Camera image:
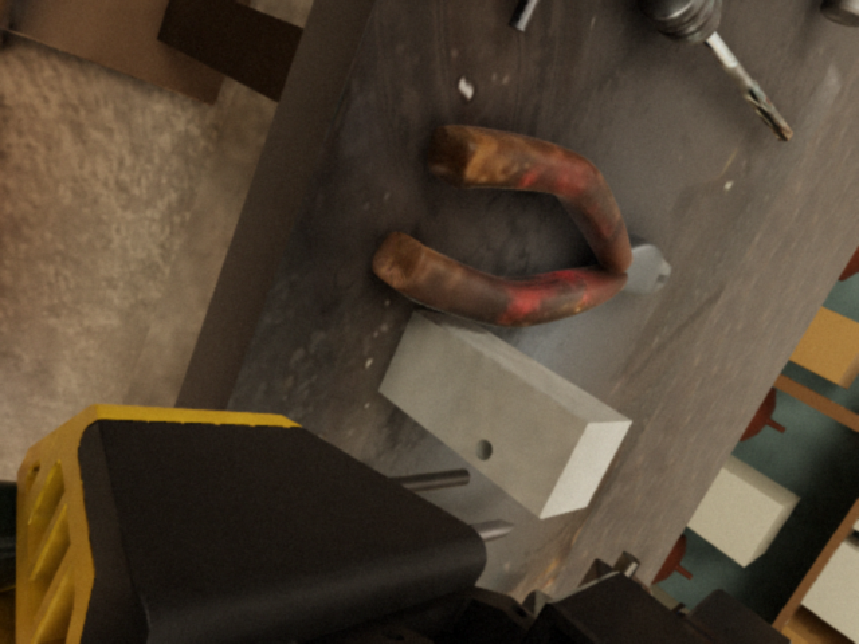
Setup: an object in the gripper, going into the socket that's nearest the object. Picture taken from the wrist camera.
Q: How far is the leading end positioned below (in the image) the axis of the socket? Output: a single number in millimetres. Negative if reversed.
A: 7
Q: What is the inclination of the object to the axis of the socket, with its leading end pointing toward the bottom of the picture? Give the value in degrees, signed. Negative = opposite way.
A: 1
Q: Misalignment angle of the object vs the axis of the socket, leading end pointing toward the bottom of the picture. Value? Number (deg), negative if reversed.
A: 1
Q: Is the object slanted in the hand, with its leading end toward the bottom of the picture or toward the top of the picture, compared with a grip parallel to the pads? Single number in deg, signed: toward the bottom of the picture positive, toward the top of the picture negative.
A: -4
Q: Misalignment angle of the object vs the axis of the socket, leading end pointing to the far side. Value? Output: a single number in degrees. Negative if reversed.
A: 0
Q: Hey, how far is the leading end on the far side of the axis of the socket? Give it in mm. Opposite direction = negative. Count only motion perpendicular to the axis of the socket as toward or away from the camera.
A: 2
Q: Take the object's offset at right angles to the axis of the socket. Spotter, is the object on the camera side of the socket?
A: No
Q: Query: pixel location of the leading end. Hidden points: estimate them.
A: (464, 476)
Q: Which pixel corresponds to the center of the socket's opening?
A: (483, 450)
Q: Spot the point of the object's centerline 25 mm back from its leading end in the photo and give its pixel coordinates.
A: (409, 482)
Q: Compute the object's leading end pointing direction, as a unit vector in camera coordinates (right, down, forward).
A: [0.62, 0.12, 0.78]
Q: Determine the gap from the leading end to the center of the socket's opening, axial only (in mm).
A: 9
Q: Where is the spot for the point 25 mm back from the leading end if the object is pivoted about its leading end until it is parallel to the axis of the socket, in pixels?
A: (409, 484)
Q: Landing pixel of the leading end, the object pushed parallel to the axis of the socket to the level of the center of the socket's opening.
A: (481, 474)
